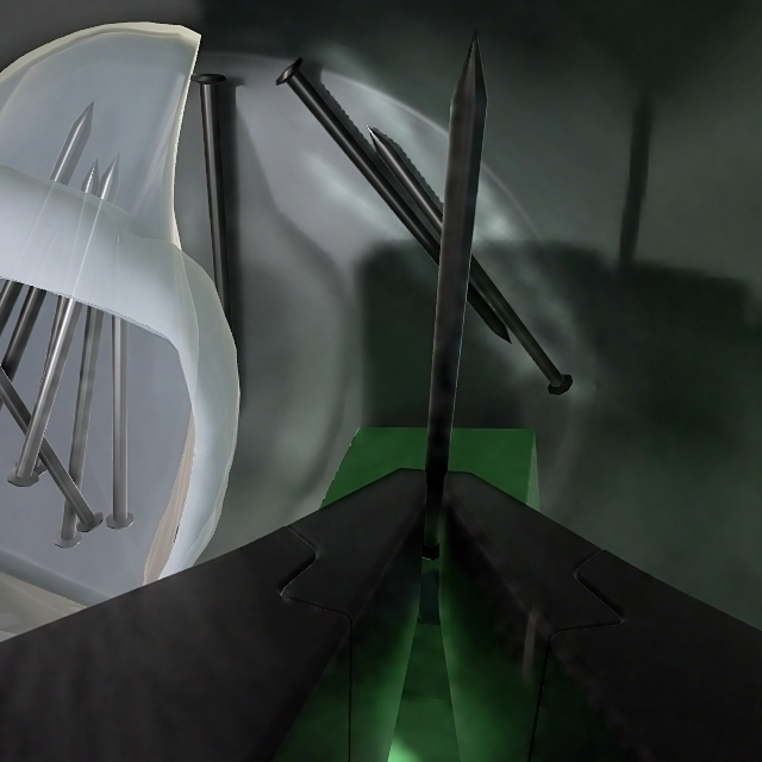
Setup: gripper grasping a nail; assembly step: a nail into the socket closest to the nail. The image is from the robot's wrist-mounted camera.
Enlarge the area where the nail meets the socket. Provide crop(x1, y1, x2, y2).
crop(280, 330, 600, 650)
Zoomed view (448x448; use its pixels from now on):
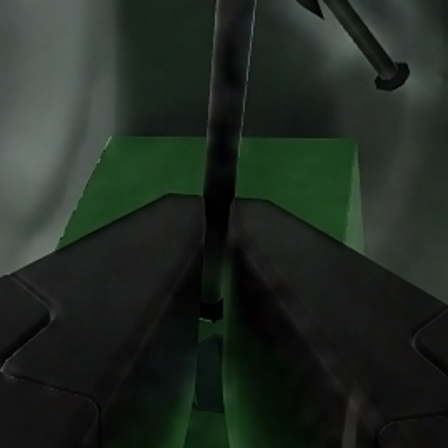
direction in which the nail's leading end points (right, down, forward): [0.00, 0.73, 0.68]
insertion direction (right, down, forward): [0.18, 0.85, 0.50]
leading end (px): (209, 299)
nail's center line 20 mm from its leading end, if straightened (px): (182, 160)
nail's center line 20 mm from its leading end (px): (219, 187)

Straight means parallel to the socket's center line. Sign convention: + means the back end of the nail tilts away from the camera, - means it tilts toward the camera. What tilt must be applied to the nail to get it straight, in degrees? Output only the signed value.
+13
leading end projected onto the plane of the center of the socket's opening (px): (222, 372)
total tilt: 16 deg
